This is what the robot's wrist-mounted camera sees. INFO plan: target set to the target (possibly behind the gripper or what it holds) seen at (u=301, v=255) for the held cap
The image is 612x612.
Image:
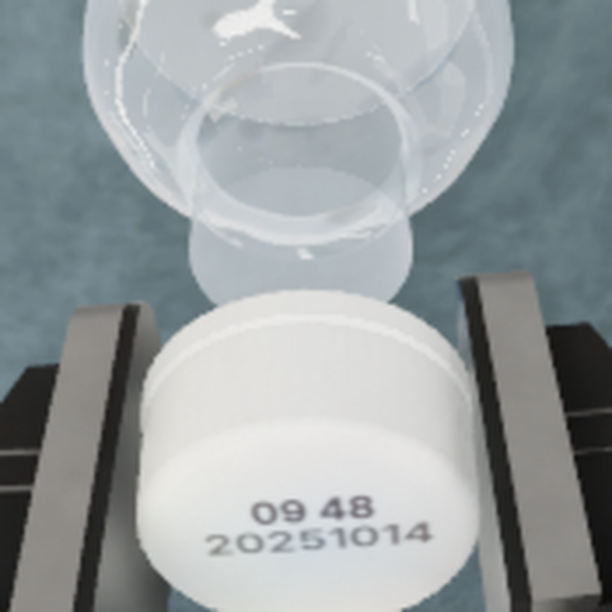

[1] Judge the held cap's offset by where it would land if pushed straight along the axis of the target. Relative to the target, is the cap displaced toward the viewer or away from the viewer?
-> Toward the viewer

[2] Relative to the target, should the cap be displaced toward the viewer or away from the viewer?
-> Away from the viewer

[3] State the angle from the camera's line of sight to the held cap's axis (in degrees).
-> 48

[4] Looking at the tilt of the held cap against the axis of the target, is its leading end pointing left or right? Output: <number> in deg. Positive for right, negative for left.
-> +1

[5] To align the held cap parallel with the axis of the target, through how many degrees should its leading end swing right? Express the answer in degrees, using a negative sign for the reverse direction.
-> -1

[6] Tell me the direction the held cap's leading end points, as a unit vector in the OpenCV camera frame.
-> [0.00, -0.67, 0.74]

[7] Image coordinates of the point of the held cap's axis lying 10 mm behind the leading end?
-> (308,497)

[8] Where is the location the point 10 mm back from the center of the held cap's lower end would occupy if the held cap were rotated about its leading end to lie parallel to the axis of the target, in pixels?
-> (309,499)

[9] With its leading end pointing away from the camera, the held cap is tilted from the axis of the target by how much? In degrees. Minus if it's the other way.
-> +2

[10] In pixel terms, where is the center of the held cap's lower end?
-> (307,411)

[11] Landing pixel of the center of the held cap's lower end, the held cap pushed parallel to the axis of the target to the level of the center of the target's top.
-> (304,224)

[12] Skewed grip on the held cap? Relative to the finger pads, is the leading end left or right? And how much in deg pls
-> 0°

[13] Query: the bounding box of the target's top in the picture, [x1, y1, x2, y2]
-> [189, 166, 413, 333]

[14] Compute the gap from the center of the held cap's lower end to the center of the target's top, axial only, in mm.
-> 27

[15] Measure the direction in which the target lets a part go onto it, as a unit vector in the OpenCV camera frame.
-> [-0.01, -0.69, 0.72]

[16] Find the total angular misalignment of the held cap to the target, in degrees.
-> 2
